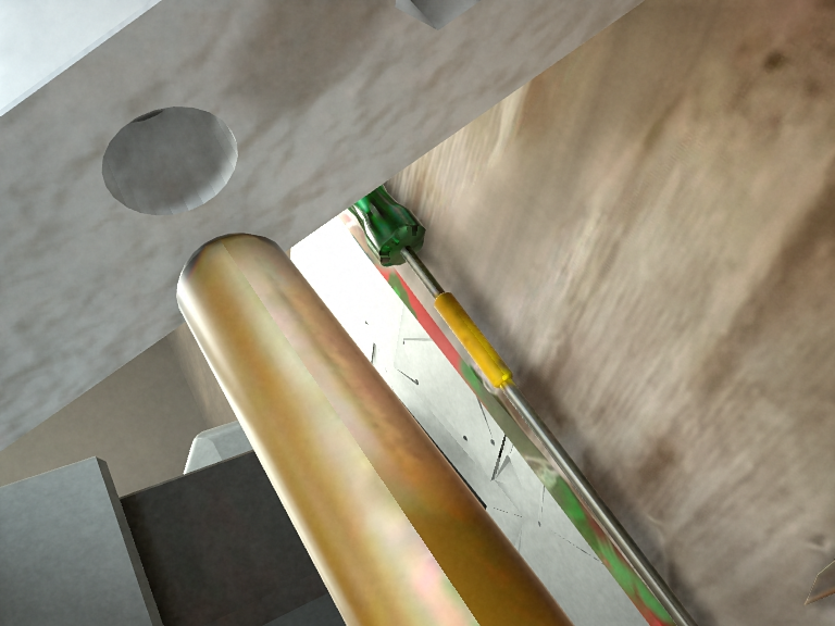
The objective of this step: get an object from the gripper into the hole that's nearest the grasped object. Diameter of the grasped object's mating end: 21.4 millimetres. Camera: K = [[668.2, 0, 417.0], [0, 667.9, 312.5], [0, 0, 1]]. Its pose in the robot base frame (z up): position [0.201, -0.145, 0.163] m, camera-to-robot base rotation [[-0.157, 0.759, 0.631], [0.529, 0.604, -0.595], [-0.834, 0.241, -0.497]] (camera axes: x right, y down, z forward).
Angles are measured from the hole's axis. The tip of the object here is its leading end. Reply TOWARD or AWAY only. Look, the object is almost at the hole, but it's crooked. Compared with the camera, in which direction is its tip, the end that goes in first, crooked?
AWAY

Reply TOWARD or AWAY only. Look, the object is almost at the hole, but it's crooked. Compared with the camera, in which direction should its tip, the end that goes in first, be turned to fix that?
TOWARD

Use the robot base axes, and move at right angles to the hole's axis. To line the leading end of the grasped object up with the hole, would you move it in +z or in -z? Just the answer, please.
+z

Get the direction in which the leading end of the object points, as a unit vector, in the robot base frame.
[-0.05, -1.00, 0.02]

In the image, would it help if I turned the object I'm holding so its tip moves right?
Yes

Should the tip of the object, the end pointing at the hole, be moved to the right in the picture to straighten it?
Yes

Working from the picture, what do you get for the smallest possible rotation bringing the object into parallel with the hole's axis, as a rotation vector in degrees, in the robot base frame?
[1, 0, -8]

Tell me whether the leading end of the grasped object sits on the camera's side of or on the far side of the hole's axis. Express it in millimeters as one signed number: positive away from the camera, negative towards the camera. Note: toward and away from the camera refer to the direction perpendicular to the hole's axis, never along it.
3.8

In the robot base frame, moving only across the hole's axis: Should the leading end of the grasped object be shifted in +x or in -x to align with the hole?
-x
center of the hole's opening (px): (173, 164)
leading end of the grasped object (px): (228, 272)
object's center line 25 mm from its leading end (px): (287, 366)
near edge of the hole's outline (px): (147, 112)
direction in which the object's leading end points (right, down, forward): [-0.54, -0.63, 0.55]
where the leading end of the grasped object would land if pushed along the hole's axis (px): (180, 177)
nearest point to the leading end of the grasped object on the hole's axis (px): (221, 260)
